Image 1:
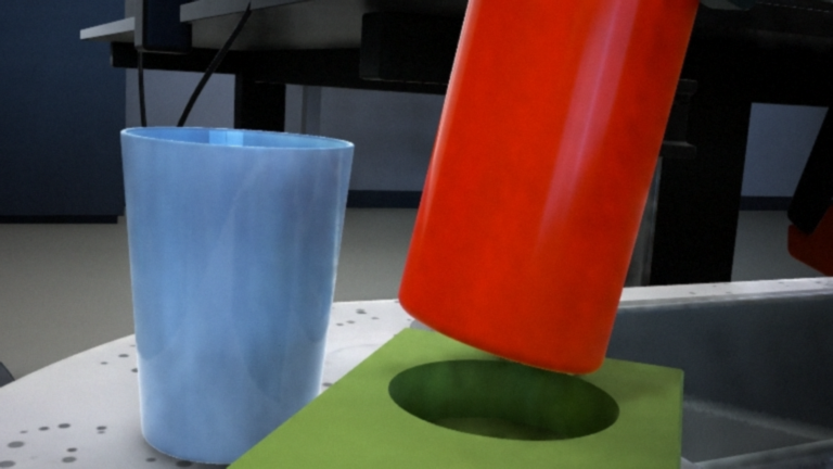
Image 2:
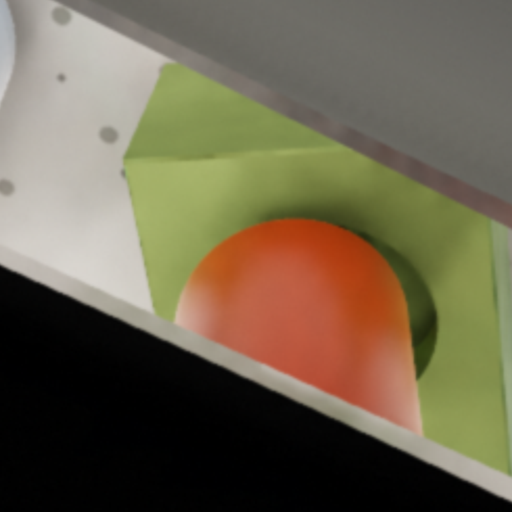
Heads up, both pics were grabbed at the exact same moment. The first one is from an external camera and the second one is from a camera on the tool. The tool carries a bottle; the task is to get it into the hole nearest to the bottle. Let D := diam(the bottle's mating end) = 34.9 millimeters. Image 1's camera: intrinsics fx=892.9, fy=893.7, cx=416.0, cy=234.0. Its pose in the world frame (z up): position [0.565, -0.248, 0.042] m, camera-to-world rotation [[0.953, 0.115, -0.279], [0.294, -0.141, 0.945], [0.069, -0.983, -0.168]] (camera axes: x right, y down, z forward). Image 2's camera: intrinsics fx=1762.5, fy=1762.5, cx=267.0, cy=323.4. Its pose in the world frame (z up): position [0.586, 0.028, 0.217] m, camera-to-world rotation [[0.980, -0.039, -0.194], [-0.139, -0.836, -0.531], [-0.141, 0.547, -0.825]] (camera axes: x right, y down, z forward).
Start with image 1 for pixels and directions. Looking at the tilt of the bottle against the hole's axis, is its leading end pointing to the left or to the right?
left
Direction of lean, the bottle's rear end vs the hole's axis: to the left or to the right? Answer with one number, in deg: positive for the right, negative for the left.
13
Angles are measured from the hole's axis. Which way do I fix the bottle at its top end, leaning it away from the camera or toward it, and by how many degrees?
Toward the camera, 6°
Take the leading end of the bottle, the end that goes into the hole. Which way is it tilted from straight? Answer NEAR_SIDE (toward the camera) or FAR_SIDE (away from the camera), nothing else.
NEAR_SIDE
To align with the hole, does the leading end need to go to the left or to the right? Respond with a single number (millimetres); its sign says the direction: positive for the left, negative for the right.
-1.8
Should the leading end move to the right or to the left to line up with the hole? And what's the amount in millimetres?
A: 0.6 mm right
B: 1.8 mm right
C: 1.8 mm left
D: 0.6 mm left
B
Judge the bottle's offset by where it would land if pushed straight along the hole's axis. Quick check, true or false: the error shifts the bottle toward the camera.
False
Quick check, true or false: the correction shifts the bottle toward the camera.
True
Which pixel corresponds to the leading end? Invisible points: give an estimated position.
[496, 337]
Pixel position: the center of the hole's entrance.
[502, 395]
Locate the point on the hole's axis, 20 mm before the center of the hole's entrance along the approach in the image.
[513, 269]
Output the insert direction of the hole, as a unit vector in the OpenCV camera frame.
[-0.07, 0.98, 0.17]
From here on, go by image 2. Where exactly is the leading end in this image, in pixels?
[291, 323]
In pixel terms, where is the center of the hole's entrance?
[320, 323]
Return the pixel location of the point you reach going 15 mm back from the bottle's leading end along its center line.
[297, 366]
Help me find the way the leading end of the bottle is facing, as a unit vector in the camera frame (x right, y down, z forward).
[-0.04, -0.40, 0.91]
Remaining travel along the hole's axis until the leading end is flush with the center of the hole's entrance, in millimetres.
7.6 mm
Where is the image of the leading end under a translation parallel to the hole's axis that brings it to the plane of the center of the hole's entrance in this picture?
[298, 295]
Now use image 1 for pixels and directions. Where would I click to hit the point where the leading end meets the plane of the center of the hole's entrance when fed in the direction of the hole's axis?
[492, 382]
